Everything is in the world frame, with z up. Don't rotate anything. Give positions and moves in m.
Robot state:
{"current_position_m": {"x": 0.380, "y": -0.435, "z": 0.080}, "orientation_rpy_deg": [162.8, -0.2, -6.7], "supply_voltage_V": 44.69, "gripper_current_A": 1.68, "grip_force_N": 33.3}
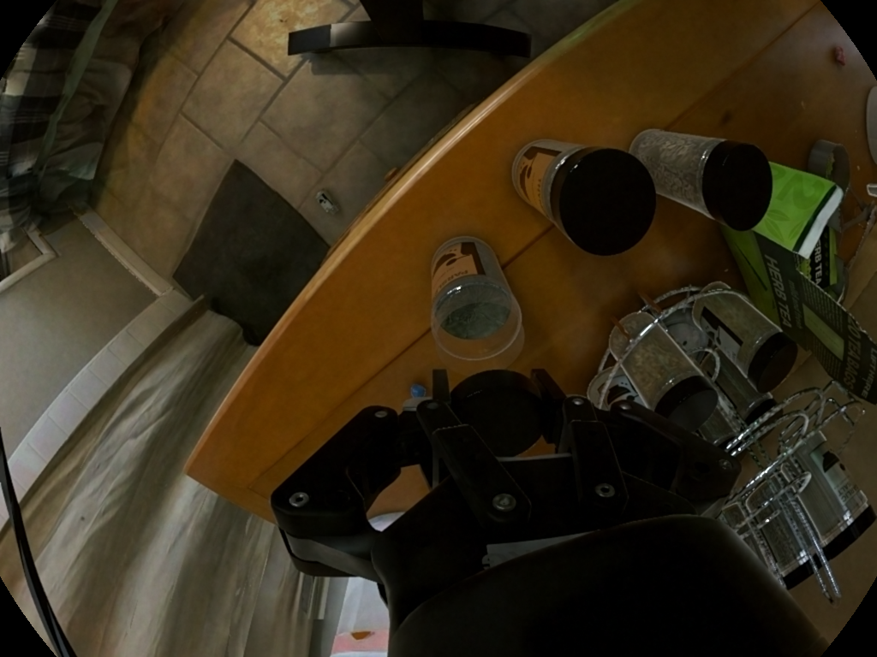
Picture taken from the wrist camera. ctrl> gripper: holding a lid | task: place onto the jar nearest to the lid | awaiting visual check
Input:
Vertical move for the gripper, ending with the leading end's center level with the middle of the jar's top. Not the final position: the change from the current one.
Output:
{"x": 0.000, "y": 0.000, "z": -0.030}
